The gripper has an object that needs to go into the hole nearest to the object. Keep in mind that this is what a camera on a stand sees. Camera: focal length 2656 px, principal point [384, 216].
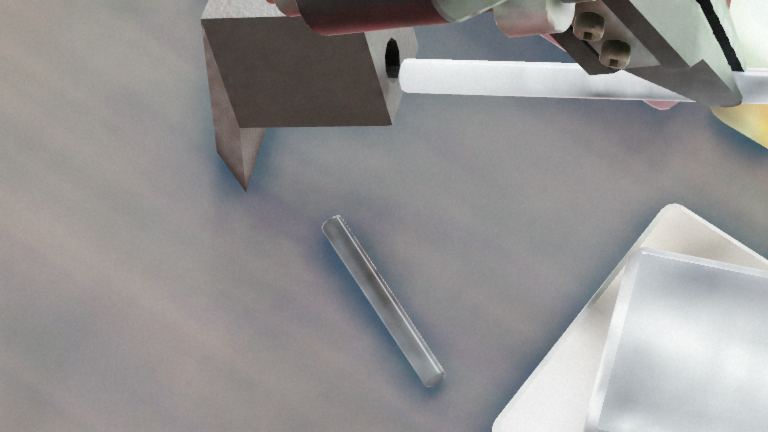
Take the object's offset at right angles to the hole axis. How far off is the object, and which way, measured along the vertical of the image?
2.9 mm toward the bottom
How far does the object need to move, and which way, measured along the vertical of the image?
2.9 mm toward the top
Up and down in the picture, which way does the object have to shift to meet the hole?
Up
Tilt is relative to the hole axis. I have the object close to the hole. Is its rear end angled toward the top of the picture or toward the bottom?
Bottom
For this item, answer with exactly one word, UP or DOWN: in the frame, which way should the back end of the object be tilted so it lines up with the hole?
UP
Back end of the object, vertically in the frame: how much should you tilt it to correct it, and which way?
3°, up
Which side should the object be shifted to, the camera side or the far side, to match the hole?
The far side, 4.8 mm.
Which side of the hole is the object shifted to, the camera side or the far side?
The camera side, 4.8 mm.
